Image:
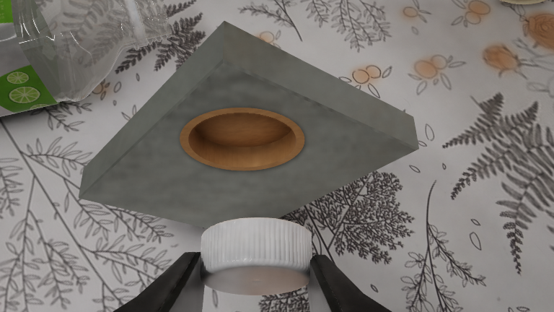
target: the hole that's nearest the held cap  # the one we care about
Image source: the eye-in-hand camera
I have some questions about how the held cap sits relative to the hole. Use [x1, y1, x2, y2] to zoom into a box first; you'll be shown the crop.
[90, 42, 360, 312]
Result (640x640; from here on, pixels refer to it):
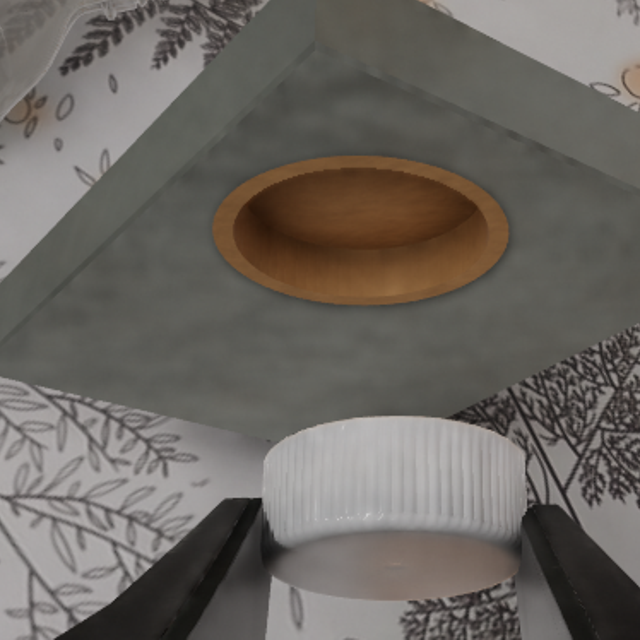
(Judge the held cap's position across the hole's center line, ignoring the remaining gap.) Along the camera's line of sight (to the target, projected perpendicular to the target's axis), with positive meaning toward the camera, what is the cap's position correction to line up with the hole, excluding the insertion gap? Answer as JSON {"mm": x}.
{"mm": 8}
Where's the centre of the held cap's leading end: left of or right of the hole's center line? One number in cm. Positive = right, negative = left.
0.4
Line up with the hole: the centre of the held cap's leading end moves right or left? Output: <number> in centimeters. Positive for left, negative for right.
0.4
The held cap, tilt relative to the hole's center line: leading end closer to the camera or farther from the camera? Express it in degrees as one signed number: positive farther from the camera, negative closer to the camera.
1
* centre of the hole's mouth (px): (361, 238)
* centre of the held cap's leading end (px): (394, 466)
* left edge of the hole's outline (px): (233, 237)
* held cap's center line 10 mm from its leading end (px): (395, 544)
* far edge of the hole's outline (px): (363, 297)
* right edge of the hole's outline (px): (488, 239)
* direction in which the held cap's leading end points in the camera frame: [-0.02, -0.87, 0.50]
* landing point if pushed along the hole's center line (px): (394, 268)
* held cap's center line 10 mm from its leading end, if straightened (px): (395, 544)
